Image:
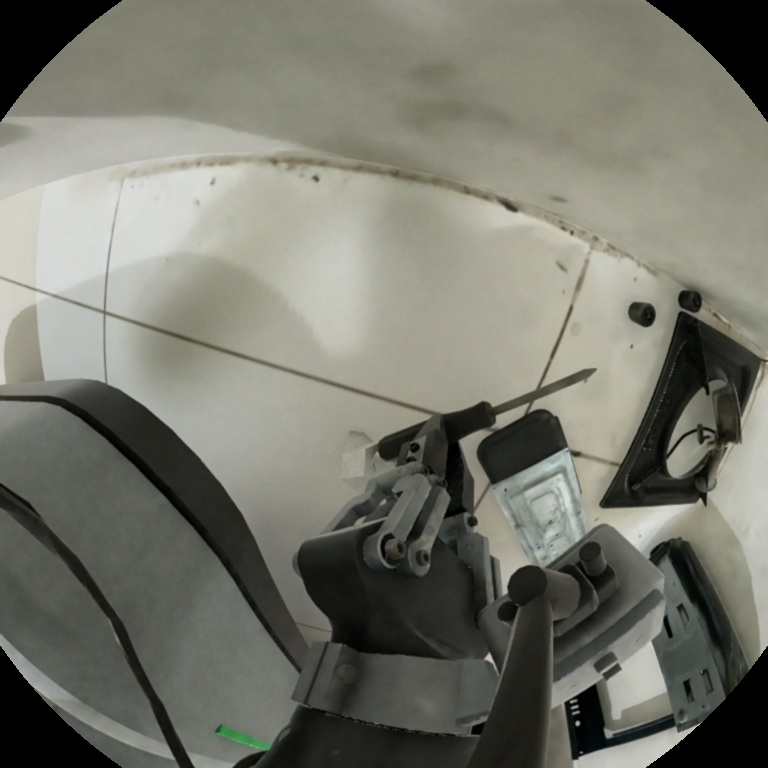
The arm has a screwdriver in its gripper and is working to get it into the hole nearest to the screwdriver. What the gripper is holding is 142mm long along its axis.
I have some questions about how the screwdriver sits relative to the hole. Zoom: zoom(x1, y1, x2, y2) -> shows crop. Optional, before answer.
zoom(330, 380, 460, 510)
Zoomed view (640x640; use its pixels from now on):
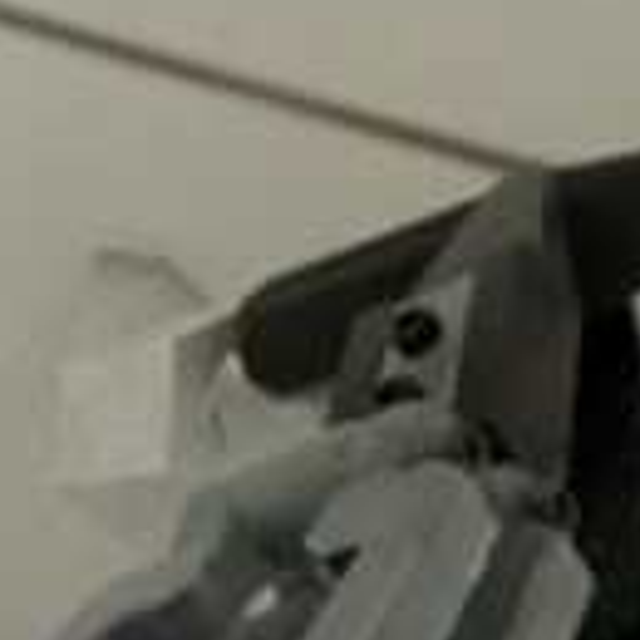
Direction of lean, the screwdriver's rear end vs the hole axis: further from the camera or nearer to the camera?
further
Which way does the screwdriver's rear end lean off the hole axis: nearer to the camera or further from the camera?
further
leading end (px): (267, 348)
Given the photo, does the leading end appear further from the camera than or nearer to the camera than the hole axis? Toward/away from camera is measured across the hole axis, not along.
further
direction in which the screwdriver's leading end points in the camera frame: [-0.73, 0.37, 0.58]
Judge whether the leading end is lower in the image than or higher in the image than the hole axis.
higher
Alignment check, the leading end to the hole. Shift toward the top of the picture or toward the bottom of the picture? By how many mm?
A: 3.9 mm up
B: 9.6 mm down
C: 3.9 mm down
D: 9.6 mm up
B
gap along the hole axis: 2.4 mm
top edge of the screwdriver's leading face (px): (251, 292)
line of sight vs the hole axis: 40°
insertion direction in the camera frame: [-0.63, 0.30, 0.71]
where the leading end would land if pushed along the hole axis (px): (255, 351)
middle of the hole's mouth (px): (261, 420)
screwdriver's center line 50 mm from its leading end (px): (571, 243)
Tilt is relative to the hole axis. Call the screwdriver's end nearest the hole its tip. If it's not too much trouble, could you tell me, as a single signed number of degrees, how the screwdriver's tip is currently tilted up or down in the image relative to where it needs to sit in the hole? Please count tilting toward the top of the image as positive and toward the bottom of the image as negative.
-4°
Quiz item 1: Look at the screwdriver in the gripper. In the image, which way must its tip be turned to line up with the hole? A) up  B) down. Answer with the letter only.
A
